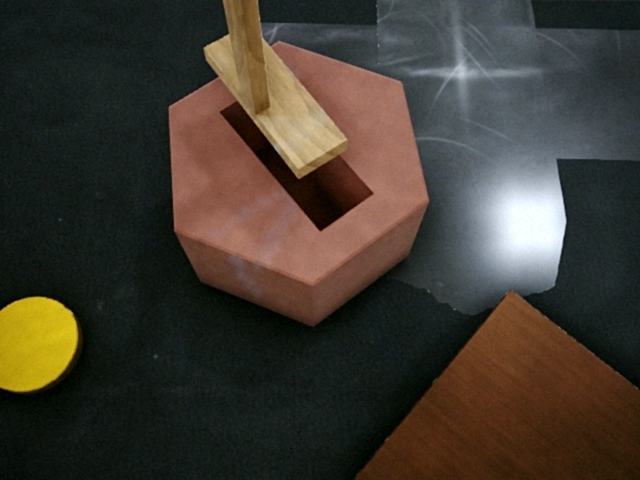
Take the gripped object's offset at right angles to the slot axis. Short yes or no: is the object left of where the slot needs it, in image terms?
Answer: Yes
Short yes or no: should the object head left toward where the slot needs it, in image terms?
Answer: No
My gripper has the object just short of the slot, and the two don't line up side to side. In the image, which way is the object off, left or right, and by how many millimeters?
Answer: Left, 4.5 mm
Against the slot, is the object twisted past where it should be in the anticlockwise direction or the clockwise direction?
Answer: clockwise
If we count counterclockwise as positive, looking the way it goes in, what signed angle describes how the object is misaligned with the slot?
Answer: -3°
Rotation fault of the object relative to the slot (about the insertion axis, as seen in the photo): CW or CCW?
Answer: CW
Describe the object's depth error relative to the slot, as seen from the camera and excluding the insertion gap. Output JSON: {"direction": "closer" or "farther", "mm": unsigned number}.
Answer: {"direction": "farther", "mm": 3.1}
